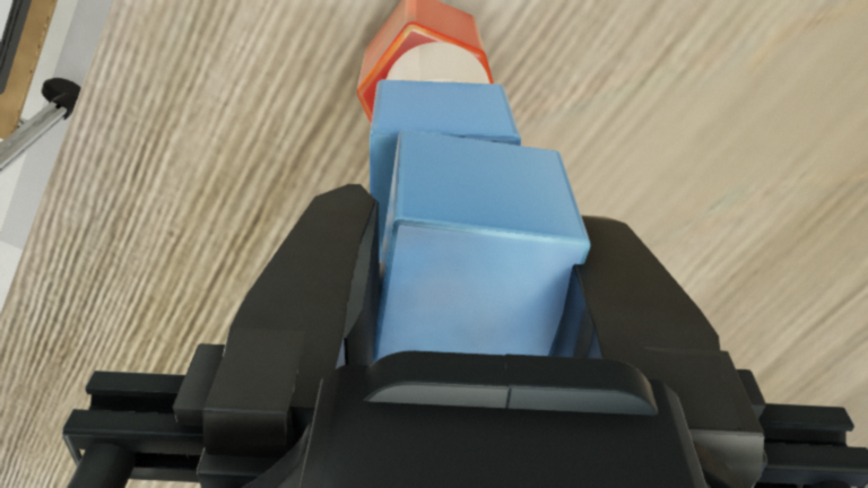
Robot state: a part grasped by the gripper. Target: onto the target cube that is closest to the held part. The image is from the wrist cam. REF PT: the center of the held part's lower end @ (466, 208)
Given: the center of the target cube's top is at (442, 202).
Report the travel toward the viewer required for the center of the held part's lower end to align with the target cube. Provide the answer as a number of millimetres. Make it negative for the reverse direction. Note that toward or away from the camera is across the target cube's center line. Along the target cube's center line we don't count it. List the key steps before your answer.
Leading end at (466, 208), target cube at (442, 202)
Gap along the axis ≈ 3.7 mm
Pushed straight on, it lands at (465, 199)
Its miss has a component of 1.0 px toward the viewer
Scale that way ≈ 4.47 px/mm
Offset = 1.0 / 4.47 = 0.2 mm
Answer: -0.2
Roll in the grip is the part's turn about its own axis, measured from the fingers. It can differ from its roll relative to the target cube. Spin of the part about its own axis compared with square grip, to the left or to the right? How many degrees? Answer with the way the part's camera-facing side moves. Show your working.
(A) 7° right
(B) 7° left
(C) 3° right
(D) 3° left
Across its leading end, its midline runs from (389, 198) to (542, 218)
Square in the fingers, that would run from (388, 206) to (544, 210)
So it's rolled about 7° to the right
Answer: A
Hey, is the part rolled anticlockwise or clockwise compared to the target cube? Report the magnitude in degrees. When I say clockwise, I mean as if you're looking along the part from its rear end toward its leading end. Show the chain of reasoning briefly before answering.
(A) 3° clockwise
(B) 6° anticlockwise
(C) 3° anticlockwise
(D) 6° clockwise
Across its leading end, its midline runs from (389, 198) to (542, 218)
Matched to the target cube, that would run from (388, 205) to (544, 211)
So it's rolled about 6° clockwise
Answer: D
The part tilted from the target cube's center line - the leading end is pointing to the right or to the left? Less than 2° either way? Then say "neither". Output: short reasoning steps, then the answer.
Leading end at (466, 208)
20 mm back along its center line: (472, 273)
If it were straight, that would be at (474, 267)
The difference has a component of 2.4 px to the left
At about 5.99 px/mm, that's 2.4 / 5.99 = 0.4 mm
Its rear end leans asin(0.4 / 20) = 1° that way, so its leading end points to the right
Answer: neither
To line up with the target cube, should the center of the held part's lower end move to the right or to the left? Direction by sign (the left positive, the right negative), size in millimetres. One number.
4.7
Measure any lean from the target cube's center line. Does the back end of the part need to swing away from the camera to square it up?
No
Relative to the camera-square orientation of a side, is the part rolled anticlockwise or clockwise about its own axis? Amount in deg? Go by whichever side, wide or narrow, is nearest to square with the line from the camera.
Clockwise, 15°
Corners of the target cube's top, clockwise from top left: (368, 129), (523, 135), (506, 266), (368, 263)
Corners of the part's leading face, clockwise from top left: (399, 126), (563, 150), (524, 278), (380, 261)
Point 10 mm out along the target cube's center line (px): (443, 228)
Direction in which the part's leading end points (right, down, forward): [-0.01, -0.59, 0.81]
